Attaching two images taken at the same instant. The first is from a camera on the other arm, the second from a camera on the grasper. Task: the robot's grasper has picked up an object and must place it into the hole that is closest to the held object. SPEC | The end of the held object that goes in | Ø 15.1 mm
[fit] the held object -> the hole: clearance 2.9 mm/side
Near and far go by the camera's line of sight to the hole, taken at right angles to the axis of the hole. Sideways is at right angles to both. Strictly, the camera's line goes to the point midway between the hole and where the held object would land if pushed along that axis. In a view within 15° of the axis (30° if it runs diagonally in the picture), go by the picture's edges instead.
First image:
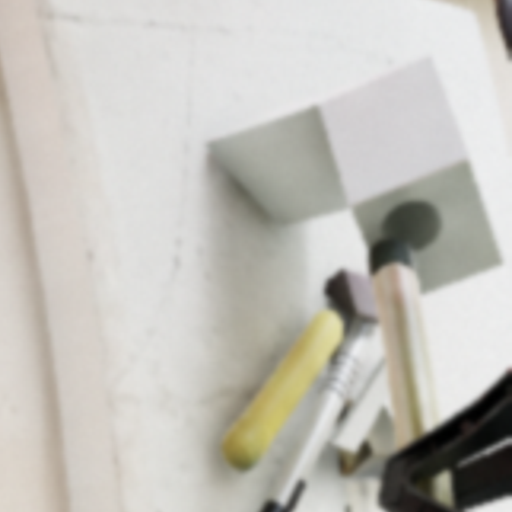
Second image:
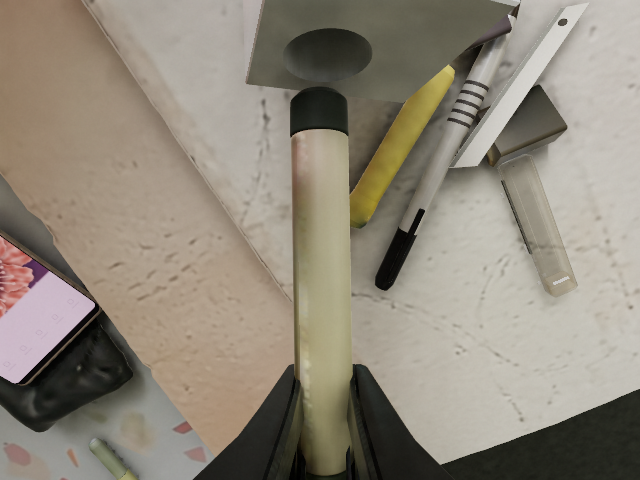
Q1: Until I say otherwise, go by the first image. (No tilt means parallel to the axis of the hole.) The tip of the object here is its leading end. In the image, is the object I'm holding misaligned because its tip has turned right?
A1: Yes
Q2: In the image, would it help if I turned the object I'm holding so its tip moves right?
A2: No
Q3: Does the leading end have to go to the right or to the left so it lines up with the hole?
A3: right
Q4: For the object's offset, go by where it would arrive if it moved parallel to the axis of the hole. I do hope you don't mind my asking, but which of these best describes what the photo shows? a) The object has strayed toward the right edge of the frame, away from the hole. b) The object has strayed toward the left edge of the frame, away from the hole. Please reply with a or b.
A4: b
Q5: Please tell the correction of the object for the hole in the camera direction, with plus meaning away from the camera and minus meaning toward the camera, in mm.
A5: -1.5 mm
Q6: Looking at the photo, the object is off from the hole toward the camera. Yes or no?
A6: No
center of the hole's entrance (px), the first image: (411, 226)
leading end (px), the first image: (388, 250)
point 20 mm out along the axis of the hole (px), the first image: (427, 281)
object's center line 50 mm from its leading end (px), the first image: (413, 395)
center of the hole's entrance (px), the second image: (327, 58)
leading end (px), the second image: (318, 95)
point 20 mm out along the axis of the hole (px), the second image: (330, 142)
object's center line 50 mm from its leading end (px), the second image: (321, 289)
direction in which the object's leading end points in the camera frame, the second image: [-0.02, -1.00, 0.02]
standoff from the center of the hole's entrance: 4.2 mm
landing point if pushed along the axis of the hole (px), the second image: (318, 80)
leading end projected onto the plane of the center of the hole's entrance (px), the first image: (385, 239)
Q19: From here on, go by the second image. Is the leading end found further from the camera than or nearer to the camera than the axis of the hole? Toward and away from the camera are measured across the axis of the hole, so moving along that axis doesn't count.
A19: further
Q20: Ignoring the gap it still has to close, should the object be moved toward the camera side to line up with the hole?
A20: Yes
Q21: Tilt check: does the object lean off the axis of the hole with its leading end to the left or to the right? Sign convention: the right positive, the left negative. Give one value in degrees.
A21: 1
